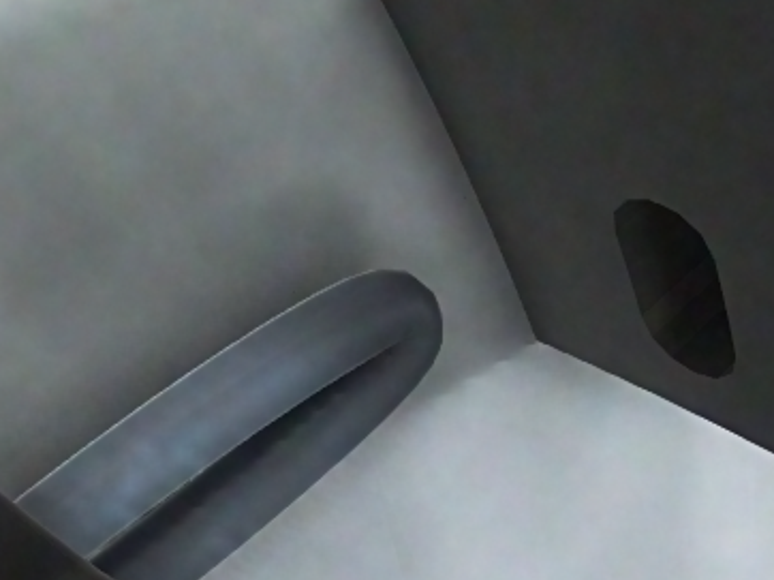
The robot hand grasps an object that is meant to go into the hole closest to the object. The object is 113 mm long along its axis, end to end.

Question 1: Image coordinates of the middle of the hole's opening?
[675, 291]

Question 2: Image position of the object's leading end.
[429, 296]

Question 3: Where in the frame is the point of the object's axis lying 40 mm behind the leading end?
[151, 510]

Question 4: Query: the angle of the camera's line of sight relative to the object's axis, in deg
65 deg

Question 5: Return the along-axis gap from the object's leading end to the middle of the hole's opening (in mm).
22 mm

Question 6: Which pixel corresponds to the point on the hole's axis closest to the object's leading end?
[550, 403]

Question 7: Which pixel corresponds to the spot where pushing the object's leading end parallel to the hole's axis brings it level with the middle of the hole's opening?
[554, 198]

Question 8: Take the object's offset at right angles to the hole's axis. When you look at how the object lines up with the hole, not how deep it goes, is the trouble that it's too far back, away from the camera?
Yes

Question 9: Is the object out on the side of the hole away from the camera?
Yes

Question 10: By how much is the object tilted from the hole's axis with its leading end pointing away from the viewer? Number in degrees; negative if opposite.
4

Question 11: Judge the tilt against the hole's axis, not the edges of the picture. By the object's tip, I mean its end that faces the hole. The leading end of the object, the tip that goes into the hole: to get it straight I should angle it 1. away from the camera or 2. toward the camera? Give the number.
2
